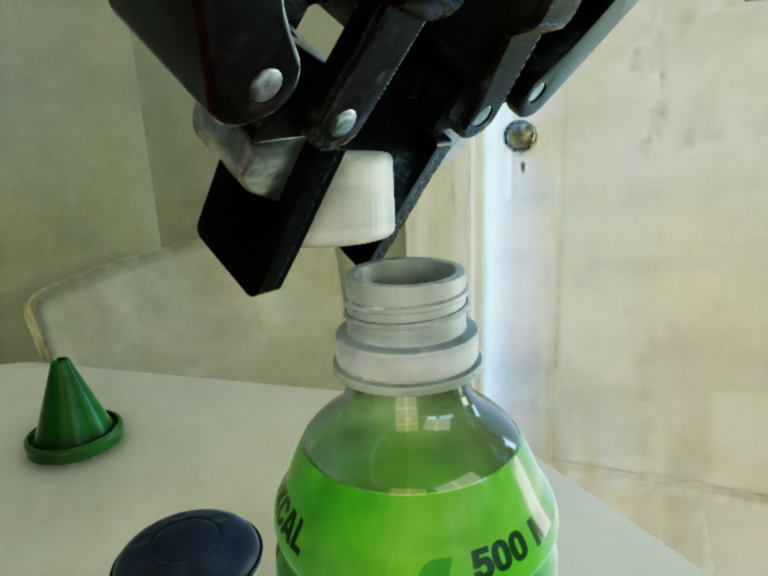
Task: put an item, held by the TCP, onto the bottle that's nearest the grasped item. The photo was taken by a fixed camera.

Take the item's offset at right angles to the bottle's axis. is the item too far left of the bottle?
yes
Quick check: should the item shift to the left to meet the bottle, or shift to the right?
It should shift to the right.
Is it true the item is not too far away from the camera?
No
